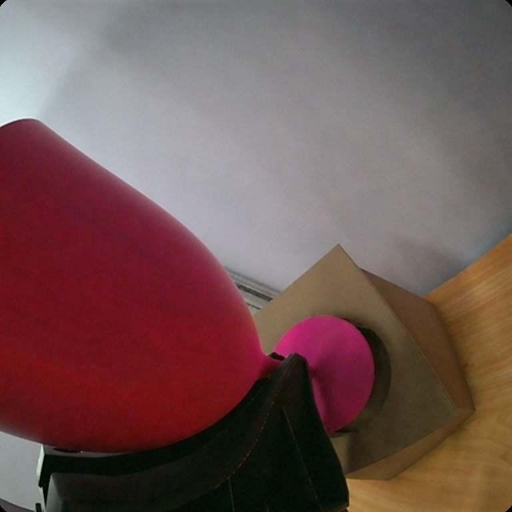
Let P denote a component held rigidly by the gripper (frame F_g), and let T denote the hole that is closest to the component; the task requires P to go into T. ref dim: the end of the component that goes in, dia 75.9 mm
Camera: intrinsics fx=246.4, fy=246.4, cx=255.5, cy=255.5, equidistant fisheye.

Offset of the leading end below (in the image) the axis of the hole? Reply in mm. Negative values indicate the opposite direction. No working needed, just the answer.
0

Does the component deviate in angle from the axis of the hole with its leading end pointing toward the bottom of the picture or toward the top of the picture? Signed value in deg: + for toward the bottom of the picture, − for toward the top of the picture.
-1

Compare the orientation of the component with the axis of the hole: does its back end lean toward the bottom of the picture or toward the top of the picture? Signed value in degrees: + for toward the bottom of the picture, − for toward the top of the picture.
+1

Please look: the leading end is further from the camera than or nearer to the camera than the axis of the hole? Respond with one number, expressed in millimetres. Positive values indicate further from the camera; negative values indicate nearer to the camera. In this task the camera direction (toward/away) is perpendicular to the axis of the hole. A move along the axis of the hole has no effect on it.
+5

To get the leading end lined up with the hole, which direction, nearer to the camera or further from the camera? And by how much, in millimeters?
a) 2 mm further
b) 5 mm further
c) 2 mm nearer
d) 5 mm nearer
d

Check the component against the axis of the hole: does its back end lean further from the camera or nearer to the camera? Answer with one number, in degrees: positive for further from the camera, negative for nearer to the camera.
+1
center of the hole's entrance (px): (329,377)
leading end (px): (315,374)
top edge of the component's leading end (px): (325,316)
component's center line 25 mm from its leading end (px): (292,371)
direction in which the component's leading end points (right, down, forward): [0.68, 0.43, 0.59]
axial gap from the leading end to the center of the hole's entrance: 10 mm
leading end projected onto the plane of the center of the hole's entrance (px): (322,375)
